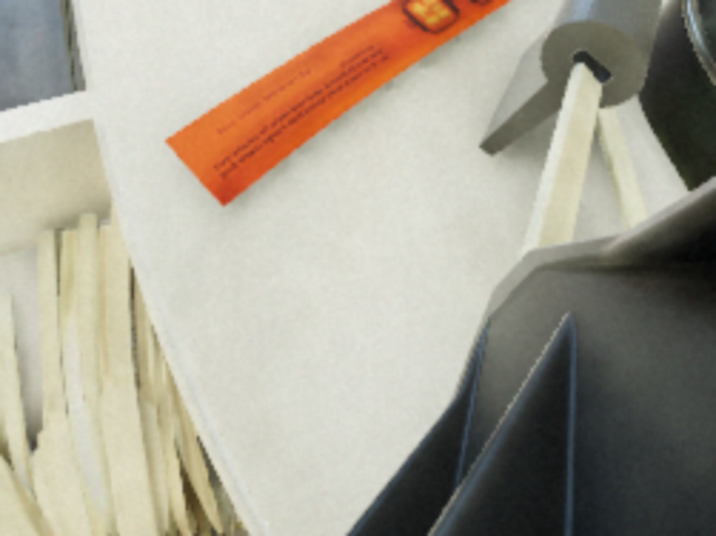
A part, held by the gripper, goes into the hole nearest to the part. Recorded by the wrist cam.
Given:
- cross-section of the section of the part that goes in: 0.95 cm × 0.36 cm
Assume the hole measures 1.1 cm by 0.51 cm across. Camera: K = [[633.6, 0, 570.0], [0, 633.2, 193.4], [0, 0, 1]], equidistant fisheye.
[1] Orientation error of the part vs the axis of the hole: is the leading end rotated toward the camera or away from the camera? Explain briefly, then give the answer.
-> Leading end at (588, 75)
50 mm back along its center line: (553, 222)
If it were straight, that would be at (536, 230)
The difference has a component of 12.4 px toward the camera
At about 3.14 px/mm, that's 12.4 / 3.14 = 3.9 mm
Its back end leans asin(3.9 / 50) = 4° that way, so its leading end points away from the camera
Answer: away
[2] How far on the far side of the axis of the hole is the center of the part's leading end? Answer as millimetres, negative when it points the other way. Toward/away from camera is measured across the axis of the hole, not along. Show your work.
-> Leading end at (588, 75), hole at (592, 66)
Gap along the axis ≈ 3.8 mm
Pushed straight in, it lands at (591, 66)
Its miss has a component of 0.5 px toward the camera
Scale that way ≈ 3.11 px/mm
Offset = 0.5 / 3.11 = 0.2 mm
Answer: -0.2
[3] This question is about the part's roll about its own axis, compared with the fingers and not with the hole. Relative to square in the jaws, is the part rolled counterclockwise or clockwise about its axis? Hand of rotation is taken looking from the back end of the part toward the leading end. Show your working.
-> Across its leading end, its midline runs from (582, 77) to (594, 72)
Square in the fingers, that would run from (583, 79) to (592, 70)
So it's rolled about 18° clockwise
Answer: clockwise
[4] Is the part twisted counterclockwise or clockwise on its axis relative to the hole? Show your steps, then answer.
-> Across its leading end, its midline runs from (582, 77) to (594, 72)
Matched to the hole, that would run from (583, 79) to (593, 71)
So it's rolled about 14° clockwise
Answer: clockwise
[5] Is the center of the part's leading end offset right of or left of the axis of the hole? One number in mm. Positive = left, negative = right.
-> 0.2
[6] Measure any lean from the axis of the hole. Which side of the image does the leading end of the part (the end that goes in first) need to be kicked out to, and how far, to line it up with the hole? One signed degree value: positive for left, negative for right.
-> -3°
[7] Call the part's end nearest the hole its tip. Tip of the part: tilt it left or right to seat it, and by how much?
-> Right by 3°
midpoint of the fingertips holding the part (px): (547, 287)
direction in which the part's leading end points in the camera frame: [0.15, -0.69, 0.70]
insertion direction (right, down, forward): [0.22, -0.73, 0.65]
